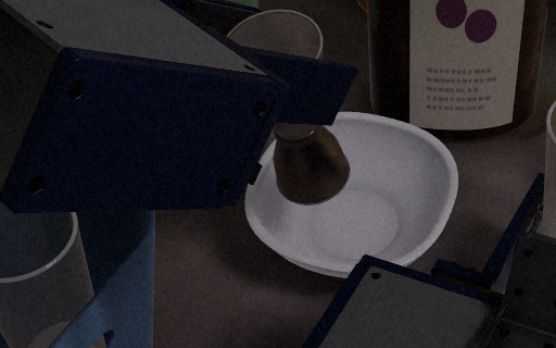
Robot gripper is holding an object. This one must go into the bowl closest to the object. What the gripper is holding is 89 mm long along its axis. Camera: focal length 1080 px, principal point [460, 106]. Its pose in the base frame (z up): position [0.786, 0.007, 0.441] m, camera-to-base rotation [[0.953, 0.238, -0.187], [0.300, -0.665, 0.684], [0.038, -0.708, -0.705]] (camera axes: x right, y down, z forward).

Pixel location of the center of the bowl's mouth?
[353, 185]
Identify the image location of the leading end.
[313, 174]
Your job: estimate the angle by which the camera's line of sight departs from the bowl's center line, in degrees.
41
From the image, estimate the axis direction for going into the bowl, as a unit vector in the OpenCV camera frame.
[-0.04, 0.71, 0.70]
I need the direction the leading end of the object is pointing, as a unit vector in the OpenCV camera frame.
[0.08, 0.61, 0.79]
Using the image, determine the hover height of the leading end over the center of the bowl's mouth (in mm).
24.2
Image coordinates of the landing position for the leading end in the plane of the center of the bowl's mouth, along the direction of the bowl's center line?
[316, 207]
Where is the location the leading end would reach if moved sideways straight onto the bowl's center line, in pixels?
[351, 152]
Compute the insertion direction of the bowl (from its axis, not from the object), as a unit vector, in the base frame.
[0.00, 0.00, -1.00]
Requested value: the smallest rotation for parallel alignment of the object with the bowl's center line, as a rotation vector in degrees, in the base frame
[-9, 4, 0]
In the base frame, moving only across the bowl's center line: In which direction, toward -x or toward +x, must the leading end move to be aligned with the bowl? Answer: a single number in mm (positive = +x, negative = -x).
11.6
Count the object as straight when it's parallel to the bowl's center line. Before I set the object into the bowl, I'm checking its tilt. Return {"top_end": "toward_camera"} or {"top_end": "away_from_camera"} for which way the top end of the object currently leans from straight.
{"top_end": "toward_camera"}
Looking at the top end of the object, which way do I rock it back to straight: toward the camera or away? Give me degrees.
Away from the camera, 6°
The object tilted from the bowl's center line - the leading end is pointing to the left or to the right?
Right
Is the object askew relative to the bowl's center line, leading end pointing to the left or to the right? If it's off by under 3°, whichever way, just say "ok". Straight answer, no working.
Right
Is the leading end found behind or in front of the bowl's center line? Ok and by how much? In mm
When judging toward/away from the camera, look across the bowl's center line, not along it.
12.3 mm in front
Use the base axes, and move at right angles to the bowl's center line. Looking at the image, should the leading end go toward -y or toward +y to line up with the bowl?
+y
